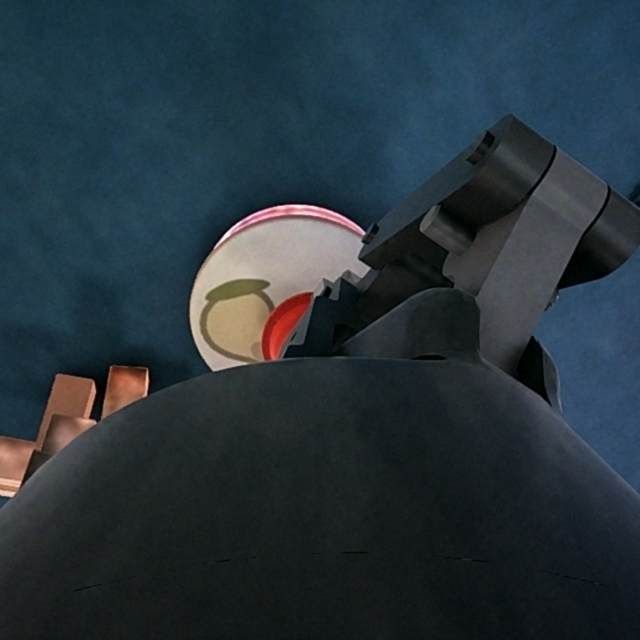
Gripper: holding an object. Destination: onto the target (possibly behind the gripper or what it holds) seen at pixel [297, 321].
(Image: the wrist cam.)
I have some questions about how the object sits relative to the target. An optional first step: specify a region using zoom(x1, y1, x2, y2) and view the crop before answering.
zoom(140, 120, 530, 510)
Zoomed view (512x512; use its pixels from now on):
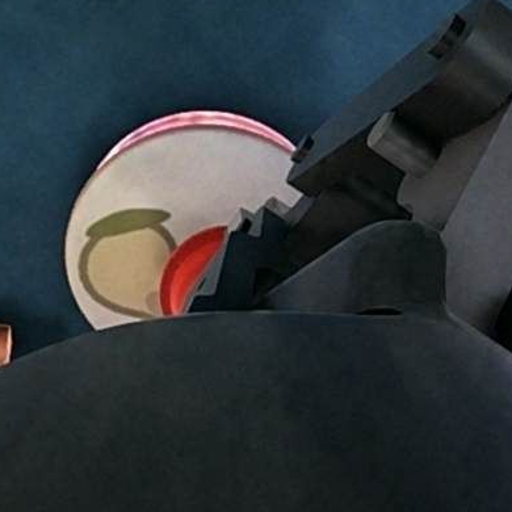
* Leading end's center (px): [226, 289]
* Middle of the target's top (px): [206, 264]
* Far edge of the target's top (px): [211, 377]
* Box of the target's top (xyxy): [65, 131, 344, 377]
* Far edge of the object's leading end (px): [229, 350]
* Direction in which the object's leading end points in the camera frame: [-0.16, -0.32, 0.93]
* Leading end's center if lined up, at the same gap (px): [206, 278]
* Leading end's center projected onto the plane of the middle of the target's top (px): [225, 276]

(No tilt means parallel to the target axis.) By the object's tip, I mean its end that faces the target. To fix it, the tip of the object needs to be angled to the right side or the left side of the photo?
It needs to be angled to the right side.

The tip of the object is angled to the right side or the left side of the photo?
It is angled to the left side.

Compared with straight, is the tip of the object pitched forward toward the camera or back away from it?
The tip is pitched back away from the camera.

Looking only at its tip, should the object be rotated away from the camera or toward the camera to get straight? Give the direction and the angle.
Toward the camera, 9°

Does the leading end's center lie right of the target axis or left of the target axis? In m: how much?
Right, 0.0048 m

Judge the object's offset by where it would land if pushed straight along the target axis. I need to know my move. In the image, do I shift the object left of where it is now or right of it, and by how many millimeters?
Left of it, 4.8 mm

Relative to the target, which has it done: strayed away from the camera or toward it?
away

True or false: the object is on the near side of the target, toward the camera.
False
